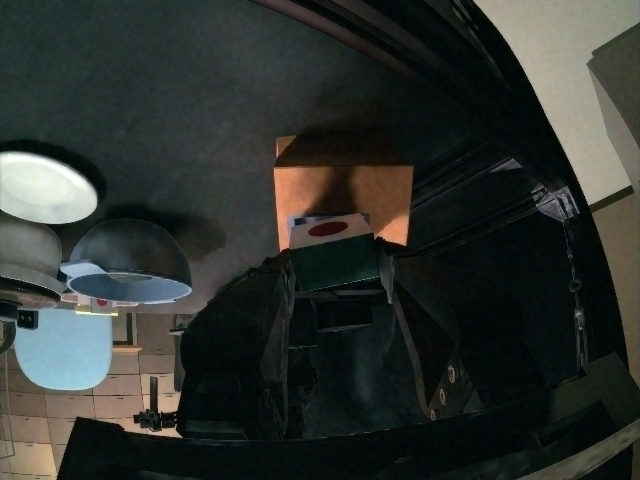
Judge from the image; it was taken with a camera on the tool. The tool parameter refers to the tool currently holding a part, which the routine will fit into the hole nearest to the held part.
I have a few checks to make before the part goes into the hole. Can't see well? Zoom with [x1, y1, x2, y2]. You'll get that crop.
[290, 180, 420, 310]
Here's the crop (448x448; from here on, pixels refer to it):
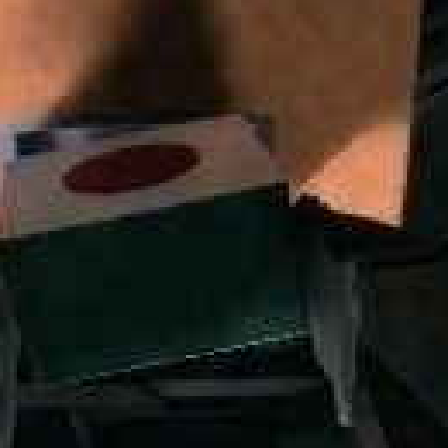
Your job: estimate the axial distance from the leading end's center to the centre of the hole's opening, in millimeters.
2.6 mm
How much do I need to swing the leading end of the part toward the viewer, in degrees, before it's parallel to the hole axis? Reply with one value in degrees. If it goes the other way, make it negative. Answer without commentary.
9
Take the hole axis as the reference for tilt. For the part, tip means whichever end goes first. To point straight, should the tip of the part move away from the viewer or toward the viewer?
toward
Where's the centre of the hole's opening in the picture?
[133, 191]
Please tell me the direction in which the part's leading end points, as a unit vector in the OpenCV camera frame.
[-0.04, -0.31, 0.95]
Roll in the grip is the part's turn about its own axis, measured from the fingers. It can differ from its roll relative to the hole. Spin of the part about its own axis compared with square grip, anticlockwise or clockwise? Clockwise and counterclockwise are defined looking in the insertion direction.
anticlockwise
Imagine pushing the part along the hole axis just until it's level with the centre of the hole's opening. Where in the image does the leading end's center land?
[134, 191]
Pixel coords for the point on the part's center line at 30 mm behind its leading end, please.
[152, 271]
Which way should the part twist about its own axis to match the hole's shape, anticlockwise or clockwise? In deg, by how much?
clockwise, 10°
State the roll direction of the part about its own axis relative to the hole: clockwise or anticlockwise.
anticlockwise
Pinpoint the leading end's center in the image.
[135, 199]
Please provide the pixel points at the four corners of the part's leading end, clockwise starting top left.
[5, 160], [240, 111], [261, 236], [34, 283]
